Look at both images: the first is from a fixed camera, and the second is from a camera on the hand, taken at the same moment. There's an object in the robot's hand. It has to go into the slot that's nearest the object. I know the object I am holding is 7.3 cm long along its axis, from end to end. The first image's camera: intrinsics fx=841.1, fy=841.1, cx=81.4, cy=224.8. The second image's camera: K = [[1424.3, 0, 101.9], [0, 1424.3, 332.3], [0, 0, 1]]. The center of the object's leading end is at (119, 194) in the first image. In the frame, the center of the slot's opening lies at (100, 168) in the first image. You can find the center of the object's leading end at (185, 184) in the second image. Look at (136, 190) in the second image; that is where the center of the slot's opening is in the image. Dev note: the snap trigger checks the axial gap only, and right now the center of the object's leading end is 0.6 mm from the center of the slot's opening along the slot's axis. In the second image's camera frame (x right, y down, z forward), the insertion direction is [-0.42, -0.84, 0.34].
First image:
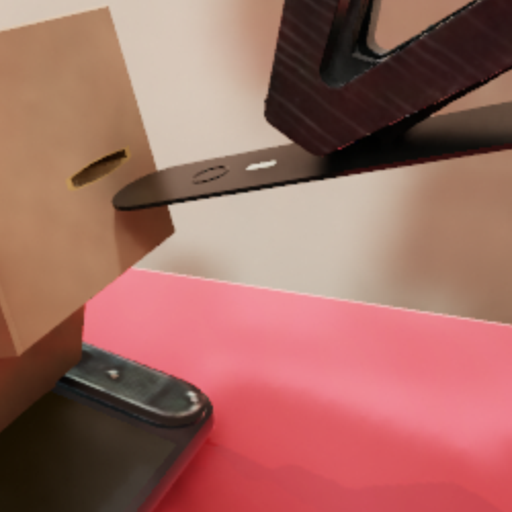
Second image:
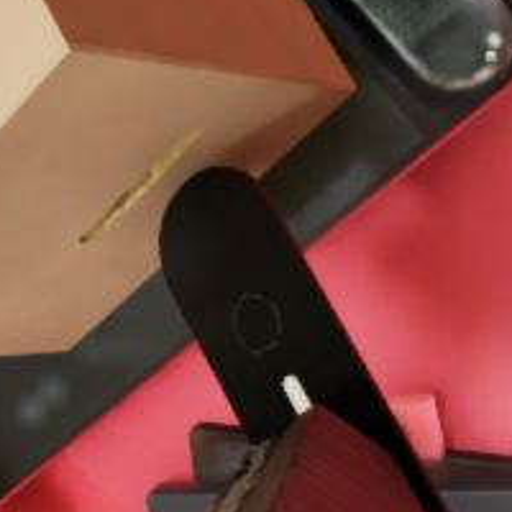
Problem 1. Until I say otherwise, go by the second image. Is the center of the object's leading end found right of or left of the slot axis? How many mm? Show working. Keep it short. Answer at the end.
Leading end at (185, 184), slot at (136, 190)
Gap along the axis ≈ 0.6 mm
Pushed straight in, it lands at (182, 179)
Its miss has a component of 46.4 px right
Scale that way ≈ 9.34 px/mm
Offset = 46.4 / 9.34 = 5.0 mm
Answer: 5.0 mm right

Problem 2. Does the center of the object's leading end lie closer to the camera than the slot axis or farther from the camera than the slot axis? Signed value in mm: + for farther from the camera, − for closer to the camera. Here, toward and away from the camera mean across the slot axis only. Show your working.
The second image: leading end at (185, 184), slot at (136, 190)
The first image: leading end at (119, 194), slot at (100, 168)
Let g be the gap along the axis, d the offset away from the second image's camera, and s the offset to the right in the second image
s ≈ 5.0 mm
In the second image it looks 1.9 mm out along the axis: 0.91 g + 0.41 d - 0.01 s = 1.9
In the first image it looks 5.1 mm across the axis (down is positive): 0.91 d + 0.42 s = 5.1
Solving: g = 0.7 mm, d = 3.3 mm
Answer: +3.3

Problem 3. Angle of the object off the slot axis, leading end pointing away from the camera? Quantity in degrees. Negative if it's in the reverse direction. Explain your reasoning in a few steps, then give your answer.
If it were straight, the object would be seen about 66° from end-on
It's seen about 68° from end-on
Its tail end leans 68 - 66 = 2° farther from the camera, so its leading end points closer to the camera
Answer: -2

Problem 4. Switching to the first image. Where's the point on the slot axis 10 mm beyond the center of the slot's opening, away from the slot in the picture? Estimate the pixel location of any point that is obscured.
(150, 156)

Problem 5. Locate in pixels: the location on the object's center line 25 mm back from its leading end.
(252, 170)

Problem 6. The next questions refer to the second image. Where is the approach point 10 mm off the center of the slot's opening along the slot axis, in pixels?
(177, 268)

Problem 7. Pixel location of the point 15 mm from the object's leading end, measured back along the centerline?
(249, 300)

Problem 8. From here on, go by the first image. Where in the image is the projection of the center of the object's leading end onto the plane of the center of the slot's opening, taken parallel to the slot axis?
(116, 194)
